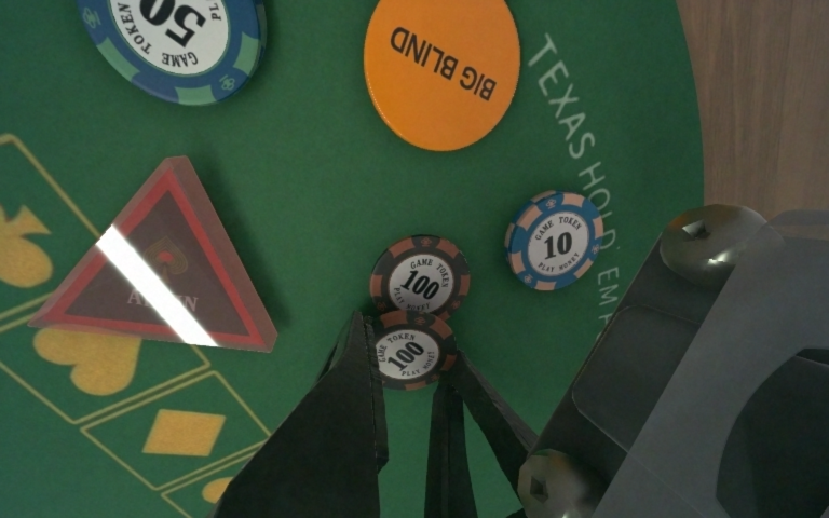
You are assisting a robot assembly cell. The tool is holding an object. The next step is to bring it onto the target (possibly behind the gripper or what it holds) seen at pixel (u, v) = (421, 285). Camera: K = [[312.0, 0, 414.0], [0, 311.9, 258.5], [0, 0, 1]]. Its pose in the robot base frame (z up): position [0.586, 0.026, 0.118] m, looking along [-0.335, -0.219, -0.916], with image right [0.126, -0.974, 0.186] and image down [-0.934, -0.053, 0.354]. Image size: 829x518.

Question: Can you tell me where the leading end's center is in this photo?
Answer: [405, 349]
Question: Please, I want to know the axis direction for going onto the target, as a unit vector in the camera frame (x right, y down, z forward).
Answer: [-0.19, -0.35, 0.92]
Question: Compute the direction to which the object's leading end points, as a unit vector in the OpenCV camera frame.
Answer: [-0.08, -0.47, 0.88]
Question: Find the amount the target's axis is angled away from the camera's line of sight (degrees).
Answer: 29°
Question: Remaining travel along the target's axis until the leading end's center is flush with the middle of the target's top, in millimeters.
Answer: 5.9 mm
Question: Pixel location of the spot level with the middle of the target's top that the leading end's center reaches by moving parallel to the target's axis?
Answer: [403, 340]
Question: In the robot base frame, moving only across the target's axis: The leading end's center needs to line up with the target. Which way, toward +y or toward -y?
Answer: -y
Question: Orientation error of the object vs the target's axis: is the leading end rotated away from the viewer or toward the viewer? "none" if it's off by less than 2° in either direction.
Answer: Toward
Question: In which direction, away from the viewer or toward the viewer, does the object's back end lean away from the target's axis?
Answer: Away
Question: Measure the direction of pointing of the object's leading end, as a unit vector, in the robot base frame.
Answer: [0.14, -0.09, -0.99]
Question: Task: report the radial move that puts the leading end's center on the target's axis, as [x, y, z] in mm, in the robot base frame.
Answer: [25.0, -4.4, 0.0]
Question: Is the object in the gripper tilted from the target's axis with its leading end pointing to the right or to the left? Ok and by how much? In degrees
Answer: Right, 8°
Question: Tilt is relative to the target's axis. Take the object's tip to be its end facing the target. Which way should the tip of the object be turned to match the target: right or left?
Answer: Left
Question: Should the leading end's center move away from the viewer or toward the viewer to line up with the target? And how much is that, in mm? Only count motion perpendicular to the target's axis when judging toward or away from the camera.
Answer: Toward, 21.1 mm
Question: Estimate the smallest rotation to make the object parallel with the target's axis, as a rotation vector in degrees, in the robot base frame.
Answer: [5, 8, 0]
